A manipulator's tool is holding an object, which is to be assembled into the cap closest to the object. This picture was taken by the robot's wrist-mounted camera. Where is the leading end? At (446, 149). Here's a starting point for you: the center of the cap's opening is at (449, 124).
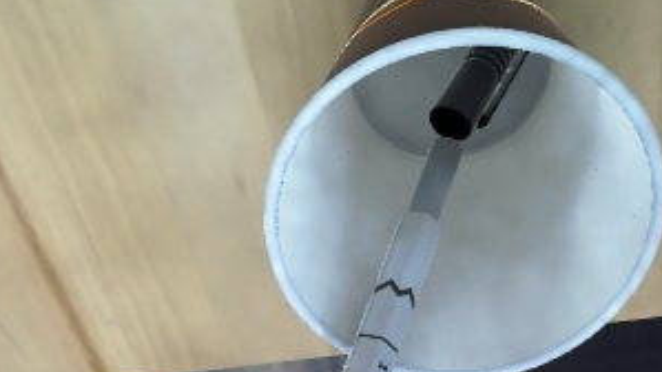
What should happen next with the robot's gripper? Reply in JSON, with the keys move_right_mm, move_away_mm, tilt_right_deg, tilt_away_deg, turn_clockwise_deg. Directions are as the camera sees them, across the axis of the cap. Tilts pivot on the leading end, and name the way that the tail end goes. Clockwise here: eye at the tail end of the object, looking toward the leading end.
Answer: {"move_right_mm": -2.8, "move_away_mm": -3.9, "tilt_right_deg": -8, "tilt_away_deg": 4, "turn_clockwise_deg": 0}
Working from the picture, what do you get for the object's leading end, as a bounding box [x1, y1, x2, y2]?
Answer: [430, 137, 462, 161]
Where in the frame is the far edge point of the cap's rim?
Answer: (443, 135)
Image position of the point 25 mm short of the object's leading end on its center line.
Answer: (421, 220)
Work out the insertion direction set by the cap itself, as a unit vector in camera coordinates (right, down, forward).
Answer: [0.46, -0.81, 0.37]
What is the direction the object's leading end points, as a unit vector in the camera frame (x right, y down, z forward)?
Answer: [0.32, -0.85, 0.42]
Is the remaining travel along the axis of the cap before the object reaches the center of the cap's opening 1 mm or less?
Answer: no
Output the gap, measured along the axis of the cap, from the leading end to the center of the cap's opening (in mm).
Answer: 4.5
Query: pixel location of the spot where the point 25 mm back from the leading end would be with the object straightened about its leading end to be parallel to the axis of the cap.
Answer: (406, 217)
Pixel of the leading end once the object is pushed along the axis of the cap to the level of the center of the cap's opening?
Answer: (453, 137)
